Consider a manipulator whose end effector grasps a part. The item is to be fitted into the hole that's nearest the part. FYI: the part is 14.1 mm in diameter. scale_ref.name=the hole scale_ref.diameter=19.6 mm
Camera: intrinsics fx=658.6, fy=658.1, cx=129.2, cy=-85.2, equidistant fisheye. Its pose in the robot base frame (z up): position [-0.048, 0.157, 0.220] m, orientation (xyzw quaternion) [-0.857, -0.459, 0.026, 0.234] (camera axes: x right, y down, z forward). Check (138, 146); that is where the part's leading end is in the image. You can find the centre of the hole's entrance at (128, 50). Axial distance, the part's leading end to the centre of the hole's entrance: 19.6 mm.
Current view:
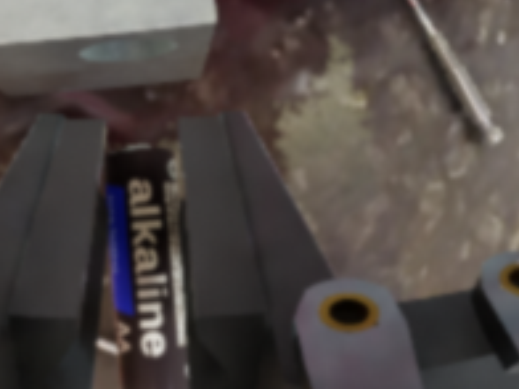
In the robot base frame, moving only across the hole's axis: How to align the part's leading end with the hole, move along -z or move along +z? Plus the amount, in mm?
-z, 0.5 mm

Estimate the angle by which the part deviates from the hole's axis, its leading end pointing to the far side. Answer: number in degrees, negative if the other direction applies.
5

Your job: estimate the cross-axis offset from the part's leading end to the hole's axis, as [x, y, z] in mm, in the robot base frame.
[-0.1, -0.1, -0.5]

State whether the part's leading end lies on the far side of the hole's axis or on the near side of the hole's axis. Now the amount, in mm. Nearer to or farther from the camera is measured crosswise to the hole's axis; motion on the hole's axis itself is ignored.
Unclear from this view: somewhere between 6.0 mm to the near side and 4.0 mm to the far side. A closer look or another angle would help.

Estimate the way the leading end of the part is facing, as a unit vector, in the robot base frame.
[-0.84, 0.53, -0.08]

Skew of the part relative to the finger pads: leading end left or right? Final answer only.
left
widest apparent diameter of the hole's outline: 97 px
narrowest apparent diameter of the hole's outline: 21 px
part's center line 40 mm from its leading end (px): (156, 349)
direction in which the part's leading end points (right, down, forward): [-0.08, -0.87, 0.49]
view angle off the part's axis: 81°
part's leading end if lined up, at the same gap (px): (137, 147)
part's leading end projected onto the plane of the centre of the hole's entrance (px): (129, 50)
